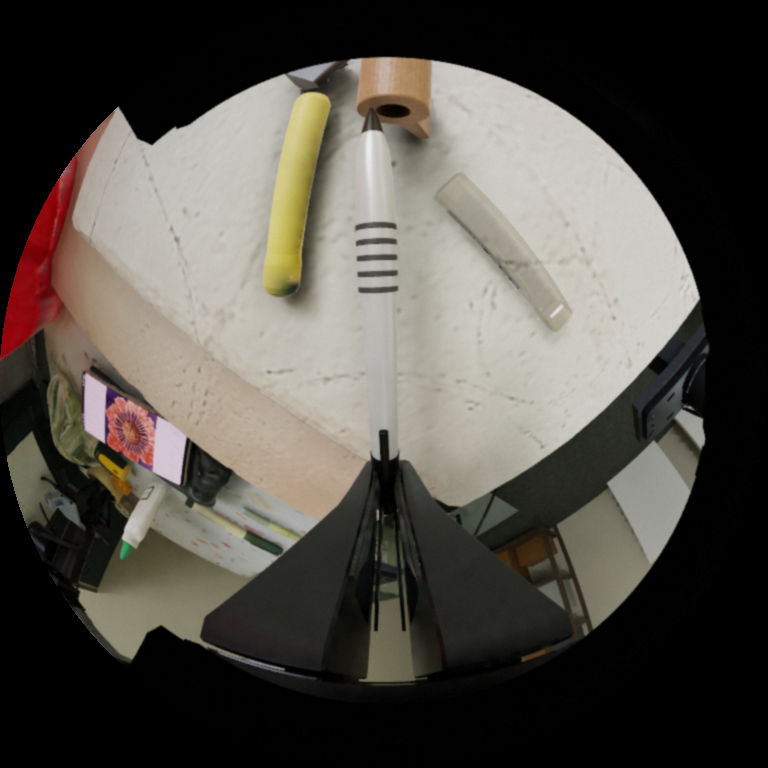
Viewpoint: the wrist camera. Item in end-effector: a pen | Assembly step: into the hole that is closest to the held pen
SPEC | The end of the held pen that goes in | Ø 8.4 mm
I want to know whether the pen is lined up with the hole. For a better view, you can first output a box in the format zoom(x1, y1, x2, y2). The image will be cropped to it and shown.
zoom(270, 50, 440, 220)
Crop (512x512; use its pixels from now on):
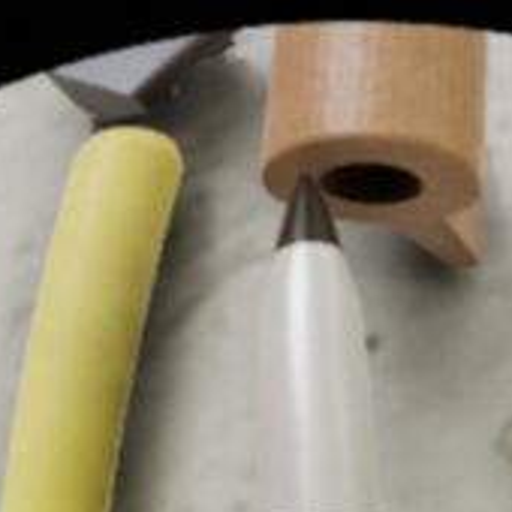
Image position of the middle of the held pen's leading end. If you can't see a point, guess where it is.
(305, 174)
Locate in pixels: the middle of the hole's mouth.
(371, 184)
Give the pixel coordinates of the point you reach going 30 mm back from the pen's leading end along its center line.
(315, 457)
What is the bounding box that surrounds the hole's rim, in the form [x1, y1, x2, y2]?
[318, 163, 423, 203]
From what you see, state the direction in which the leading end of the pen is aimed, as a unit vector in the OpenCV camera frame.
[-0.03, -0.90, -0.43]
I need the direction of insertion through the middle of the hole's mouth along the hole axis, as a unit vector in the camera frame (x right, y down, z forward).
[0.06, -0.85, -0.52]
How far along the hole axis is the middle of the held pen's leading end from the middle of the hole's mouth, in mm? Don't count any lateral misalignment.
2 mm
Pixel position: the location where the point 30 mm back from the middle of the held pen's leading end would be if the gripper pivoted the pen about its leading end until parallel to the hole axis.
(285, 464)
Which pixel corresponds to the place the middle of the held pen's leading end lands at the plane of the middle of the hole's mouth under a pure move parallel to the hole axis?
(306, 160)
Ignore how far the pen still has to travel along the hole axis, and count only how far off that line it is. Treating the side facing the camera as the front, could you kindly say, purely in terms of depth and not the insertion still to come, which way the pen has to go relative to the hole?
Toward the back
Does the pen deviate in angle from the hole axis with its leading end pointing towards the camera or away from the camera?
away
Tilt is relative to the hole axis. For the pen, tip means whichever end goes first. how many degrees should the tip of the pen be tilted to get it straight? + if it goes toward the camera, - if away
+6.0°
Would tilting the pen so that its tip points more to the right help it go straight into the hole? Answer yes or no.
yes
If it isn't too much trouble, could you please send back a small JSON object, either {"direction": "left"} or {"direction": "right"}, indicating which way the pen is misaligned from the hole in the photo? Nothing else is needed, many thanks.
{"direction": "left"}
